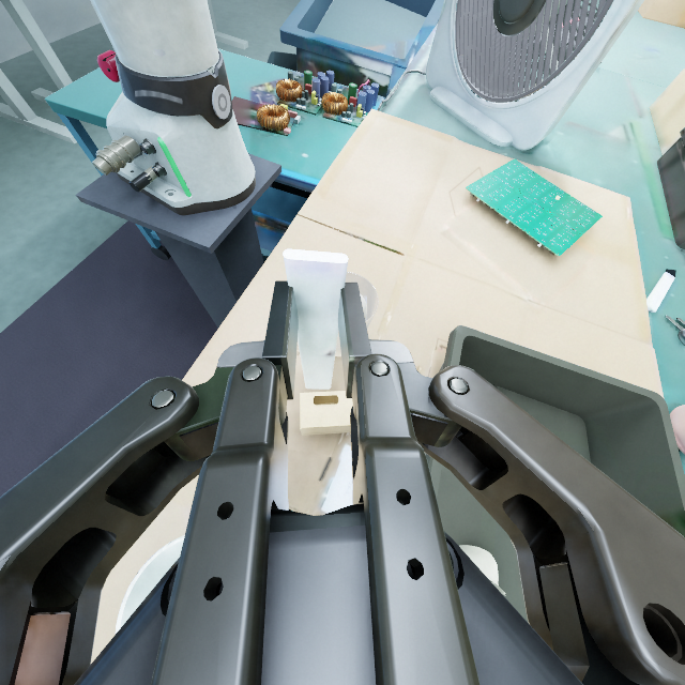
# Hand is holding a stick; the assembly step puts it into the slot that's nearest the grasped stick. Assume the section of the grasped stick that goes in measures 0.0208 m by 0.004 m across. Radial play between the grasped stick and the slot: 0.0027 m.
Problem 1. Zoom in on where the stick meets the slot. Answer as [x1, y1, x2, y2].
[260, 340, 370, 450]
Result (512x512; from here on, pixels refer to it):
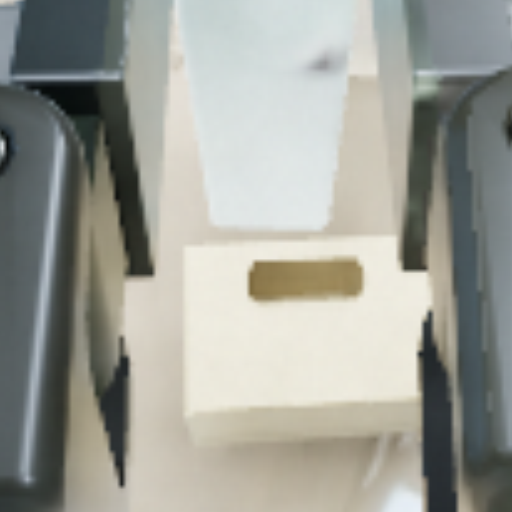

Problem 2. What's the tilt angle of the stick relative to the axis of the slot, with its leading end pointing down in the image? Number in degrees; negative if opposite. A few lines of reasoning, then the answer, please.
Leading end at [269, 217]
50 mm back along its center line: [271, 119]
If it were straight, that would be at [277, 114]
The difference has a component of 4.8 px down in the image
At about 6.82 px/mm, that's 4.8 / 6.82 = 0.7 mm
Its top leans asin(0.7 / 50) = 1° that way, so its leading end points up in the image
=> -1

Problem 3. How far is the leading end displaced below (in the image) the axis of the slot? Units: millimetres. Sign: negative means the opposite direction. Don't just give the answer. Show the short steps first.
Leading end at [269, 217], slot at [306, 280]
Gap along the axis ≈ 61.4 mm
Pushed straight in, it lands at [264, 298]
Its miss has a component of 19.1 px down in the image
Scale that way ≈ 4.58 px/mm
Offset = 19.1 / 4.58 = 4.2 mm
=> 4.2

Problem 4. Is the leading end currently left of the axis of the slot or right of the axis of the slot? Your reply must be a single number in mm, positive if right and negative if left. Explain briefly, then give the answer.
Leading end at [269, 217], slot at [306, 280]
Gap along the axis ≈ 61.4 mm
Pushed straight in, it lands at [264, 298]
Its miss has a component of 41.5 px left
Scale that way ≈ 4.56 px/mm
Offset = 41.5 / 4.56 = 9.1 mm
=> -9.1
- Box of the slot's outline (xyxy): [246, 257, 365, 303]
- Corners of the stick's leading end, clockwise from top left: [212, 206], [327, 206], [327, 229], [211, 229]
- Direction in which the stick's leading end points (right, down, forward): [-0.09, 0.42, 0.90]
